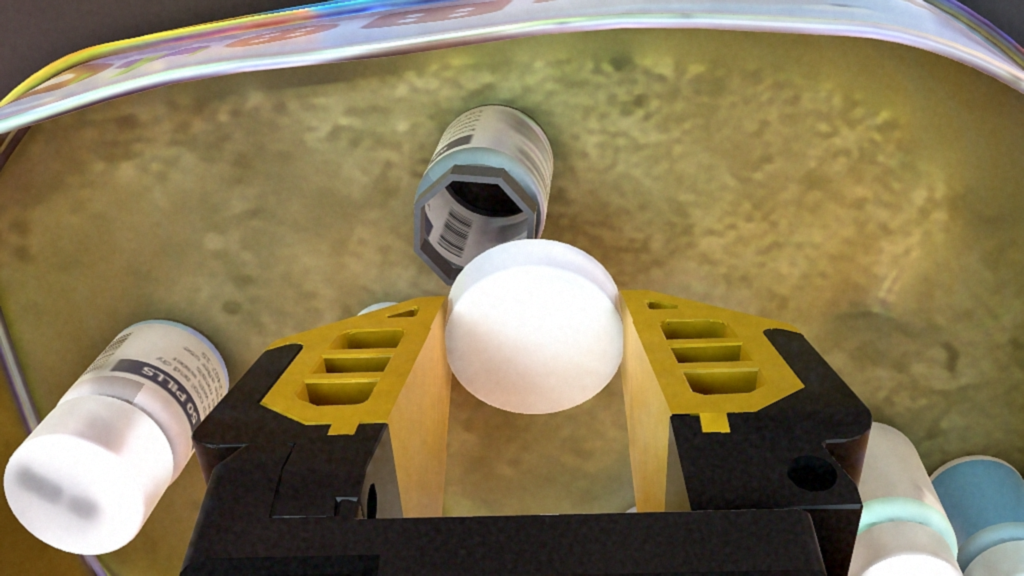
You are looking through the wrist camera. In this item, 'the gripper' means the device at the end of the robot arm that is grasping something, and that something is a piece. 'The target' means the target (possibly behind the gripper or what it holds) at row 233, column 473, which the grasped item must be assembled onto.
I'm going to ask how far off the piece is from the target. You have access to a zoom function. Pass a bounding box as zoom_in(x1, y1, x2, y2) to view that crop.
zoom_in(310, 110, 690, 490)
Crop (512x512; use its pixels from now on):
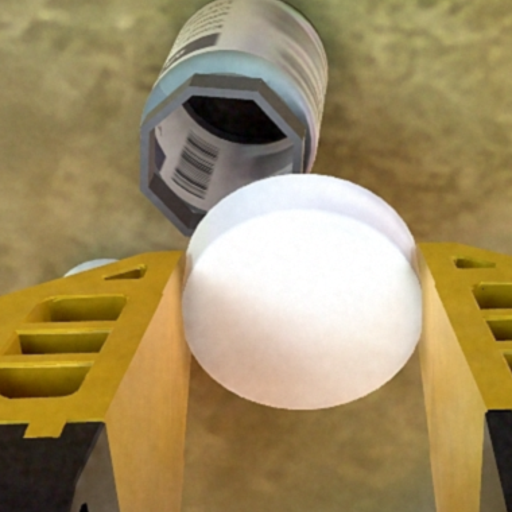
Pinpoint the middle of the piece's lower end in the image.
(301, 273)
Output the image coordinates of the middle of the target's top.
(220, 166)
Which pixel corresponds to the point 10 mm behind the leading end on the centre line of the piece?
(302, 314)
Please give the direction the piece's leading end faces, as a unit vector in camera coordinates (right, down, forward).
[0.01, -0.55, 0.84]
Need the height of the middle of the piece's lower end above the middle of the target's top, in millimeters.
30.0 mm
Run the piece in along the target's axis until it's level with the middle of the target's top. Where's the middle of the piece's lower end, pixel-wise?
(313, 190)
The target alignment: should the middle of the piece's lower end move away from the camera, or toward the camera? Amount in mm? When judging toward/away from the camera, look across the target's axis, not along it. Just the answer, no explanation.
Toward, 0.6 mm
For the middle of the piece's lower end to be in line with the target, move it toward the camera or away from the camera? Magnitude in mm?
Toward, 0.6 mm
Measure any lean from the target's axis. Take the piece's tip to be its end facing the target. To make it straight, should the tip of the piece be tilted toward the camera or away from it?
The tip should be tilted 7° away from the camera.
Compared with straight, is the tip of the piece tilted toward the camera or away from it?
The tip is tilted 7° toward the camera.
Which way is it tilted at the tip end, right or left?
left
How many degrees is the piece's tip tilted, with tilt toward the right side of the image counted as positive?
-6°
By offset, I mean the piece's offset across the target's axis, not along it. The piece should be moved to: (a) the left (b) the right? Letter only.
a
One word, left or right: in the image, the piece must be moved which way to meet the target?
left
